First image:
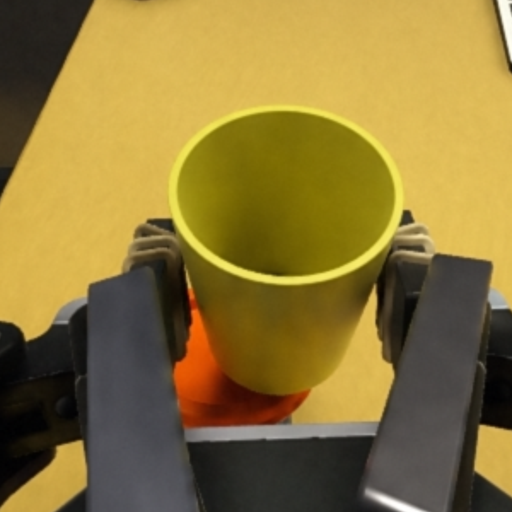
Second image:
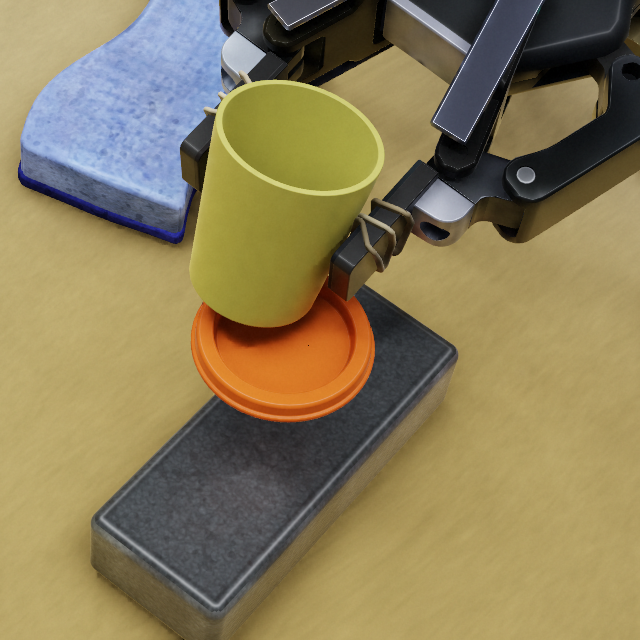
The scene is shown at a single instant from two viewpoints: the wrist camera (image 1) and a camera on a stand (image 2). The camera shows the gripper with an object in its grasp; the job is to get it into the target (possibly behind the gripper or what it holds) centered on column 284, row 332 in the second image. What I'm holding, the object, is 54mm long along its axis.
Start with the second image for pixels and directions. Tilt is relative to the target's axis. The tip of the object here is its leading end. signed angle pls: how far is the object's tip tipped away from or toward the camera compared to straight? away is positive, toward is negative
-10.9°

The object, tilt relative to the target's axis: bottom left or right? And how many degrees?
left, 7.5 deg

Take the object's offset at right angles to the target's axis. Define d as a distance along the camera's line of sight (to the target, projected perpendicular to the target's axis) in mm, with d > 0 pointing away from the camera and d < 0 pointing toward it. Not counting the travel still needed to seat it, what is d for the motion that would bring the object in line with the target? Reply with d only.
-10

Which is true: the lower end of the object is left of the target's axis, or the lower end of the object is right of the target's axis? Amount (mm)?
left, 11 mm

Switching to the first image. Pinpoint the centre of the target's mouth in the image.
(222,345)

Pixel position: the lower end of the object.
(278,332)

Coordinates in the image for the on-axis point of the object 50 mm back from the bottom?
(285,200)

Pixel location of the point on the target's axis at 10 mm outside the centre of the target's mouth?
(221,318)

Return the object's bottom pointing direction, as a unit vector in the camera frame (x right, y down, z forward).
[-0.04, 0.49, 0.87]

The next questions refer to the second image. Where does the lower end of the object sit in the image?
(252,281)

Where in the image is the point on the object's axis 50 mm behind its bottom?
(297,146)

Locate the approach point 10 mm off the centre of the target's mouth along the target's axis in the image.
(288,311)

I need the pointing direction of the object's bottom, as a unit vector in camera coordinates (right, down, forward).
[-0.26, 0.68, 0.68]

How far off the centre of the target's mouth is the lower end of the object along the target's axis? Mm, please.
8 mm

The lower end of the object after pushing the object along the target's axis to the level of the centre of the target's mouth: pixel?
(249,297)

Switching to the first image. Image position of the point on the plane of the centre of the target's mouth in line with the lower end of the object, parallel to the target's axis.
(277,353)

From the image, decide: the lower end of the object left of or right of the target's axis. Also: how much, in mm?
right, 15 mm

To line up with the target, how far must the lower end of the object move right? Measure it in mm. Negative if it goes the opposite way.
-15

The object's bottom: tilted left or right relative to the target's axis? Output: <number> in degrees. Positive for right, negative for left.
0.8

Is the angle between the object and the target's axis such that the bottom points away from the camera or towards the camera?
away

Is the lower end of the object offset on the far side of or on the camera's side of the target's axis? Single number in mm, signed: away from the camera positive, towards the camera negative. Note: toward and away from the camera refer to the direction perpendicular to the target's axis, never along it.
-3
